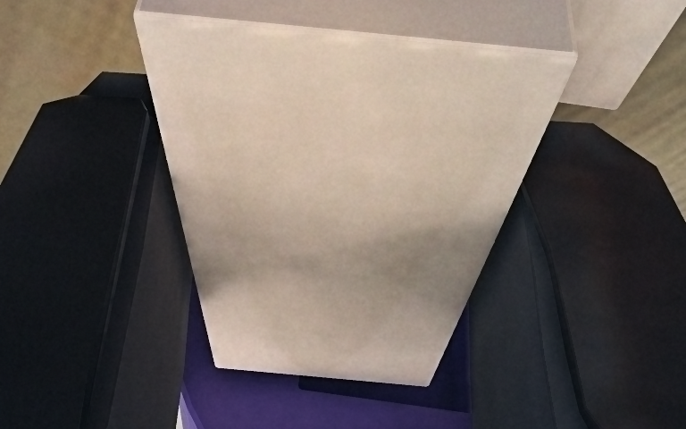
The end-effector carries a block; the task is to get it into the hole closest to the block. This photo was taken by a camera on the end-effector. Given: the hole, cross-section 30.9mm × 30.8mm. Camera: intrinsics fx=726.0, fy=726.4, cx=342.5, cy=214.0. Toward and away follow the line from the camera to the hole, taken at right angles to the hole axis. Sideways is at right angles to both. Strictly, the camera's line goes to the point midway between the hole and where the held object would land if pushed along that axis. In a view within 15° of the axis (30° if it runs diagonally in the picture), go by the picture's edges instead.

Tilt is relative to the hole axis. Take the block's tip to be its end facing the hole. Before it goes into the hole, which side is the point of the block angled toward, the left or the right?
It's angled toward the right.
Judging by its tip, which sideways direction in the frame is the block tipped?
Right
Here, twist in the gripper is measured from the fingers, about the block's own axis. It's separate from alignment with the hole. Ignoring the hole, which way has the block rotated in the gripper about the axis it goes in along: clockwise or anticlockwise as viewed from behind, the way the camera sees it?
clockwise
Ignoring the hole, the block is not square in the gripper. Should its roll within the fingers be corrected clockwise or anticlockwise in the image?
Anticlockwise
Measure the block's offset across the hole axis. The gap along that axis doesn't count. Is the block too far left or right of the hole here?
left
